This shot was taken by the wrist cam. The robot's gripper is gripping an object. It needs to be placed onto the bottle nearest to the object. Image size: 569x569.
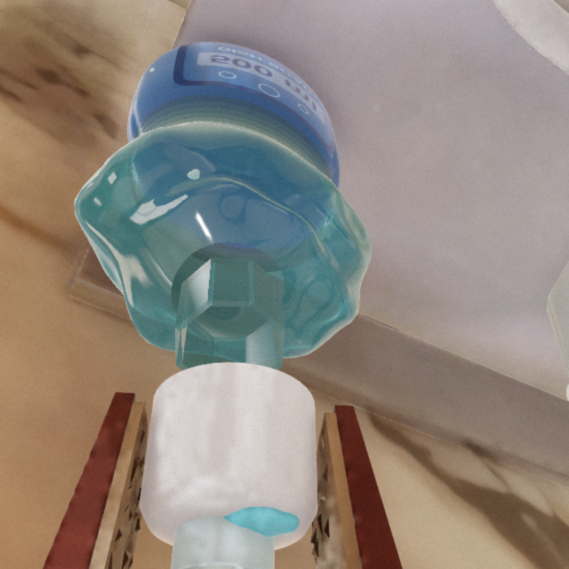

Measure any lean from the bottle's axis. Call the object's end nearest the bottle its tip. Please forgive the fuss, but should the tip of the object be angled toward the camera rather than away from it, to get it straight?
No
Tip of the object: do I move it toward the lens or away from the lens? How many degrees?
Away from the lens, 20°
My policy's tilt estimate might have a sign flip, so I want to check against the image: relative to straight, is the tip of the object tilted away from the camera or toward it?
The tip is tilted toward the camera.
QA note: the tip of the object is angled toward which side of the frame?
Right
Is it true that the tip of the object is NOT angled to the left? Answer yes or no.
yes
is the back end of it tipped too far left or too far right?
left
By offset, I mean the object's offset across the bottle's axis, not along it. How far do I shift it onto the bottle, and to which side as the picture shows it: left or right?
1.2 mm to the left
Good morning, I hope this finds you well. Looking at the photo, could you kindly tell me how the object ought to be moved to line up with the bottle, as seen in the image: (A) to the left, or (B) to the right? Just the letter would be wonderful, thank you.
A
